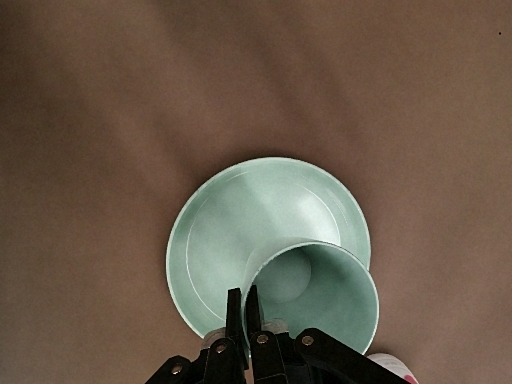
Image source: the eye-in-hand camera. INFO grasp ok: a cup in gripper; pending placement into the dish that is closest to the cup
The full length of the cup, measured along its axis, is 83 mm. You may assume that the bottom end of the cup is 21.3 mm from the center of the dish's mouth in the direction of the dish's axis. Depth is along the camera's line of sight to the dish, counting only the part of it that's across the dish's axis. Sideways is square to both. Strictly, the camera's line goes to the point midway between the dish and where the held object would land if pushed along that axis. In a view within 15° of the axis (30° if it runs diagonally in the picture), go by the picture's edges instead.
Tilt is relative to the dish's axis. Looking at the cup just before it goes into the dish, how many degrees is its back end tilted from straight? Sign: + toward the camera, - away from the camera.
+7°
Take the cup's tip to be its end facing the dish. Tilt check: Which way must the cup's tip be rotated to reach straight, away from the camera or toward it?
The tip must be rotated 7° toward the camera.
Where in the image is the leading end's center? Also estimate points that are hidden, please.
(280, 270)
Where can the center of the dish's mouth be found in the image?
(273, 262)
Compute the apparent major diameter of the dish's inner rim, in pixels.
203 px
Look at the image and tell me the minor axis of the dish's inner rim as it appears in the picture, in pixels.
189 px
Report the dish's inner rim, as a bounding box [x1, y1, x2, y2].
[170, 161, 368, 355]
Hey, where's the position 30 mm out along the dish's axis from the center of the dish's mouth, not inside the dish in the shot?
(281, 276)
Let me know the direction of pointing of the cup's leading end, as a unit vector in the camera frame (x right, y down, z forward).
[-0.12, 0.00, 0.99]
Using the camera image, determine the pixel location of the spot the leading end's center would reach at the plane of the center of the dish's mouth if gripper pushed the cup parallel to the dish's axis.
(274, 260)
